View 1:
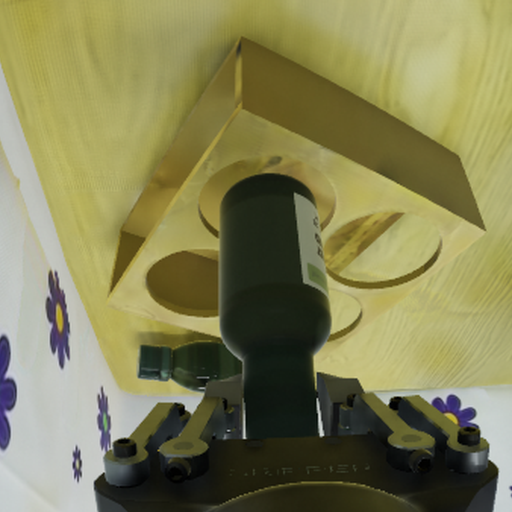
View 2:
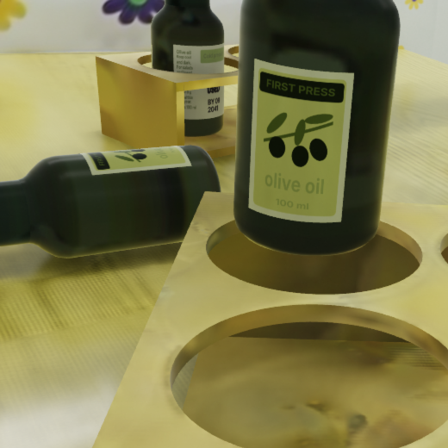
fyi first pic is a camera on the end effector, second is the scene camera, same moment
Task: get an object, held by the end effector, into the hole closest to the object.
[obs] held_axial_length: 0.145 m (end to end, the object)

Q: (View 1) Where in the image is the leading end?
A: (267, 202)

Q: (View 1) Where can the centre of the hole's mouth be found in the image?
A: (267, 207)

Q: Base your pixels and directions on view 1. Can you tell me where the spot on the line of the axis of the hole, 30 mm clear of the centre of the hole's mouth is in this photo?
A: (269, 255)

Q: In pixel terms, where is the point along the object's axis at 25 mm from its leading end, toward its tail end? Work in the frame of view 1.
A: (270, 242)

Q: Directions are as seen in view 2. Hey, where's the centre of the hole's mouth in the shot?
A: (316, 247)

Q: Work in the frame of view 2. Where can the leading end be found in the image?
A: (306, 231)

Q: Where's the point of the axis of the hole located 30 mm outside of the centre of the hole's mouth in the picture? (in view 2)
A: (321, 158)

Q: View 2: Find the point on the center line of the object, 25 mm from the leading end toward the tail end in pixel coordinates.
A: (311, 159)

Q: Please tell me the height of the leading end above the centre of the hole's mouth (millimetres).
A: 3

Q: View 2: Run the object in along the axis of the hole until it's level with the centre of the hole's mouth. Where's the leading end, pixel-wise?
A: (306, 239)

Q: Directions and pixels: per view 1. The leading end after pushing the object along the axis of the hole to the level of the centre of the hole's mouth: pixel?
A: (267, 198)

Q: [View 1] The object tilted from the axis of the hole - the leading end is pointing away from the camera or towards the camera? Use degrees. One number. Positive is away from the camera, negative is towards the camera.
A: -1.2

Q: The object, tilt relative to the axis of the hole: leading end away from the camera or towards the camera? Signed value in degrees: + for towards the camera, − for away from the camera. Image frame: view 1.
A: +1.2

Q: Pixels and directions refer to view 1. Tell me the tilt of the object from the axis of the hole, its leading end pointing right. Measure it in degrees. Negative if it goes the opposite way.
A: -0.6

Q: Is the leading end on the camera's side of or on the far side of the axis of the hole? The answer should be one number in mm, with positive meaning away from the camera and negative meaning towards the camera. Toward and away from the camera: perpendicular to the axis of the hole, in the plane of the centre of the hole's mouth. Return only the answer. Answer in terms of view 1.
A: -7

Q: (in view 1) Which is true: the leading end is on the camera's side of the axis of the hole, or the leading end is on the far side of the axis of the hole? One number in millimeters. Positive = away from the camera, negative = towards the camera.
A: -7

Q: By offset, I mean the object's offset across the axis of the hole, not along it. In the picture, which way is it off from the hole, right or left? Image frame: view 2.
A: left
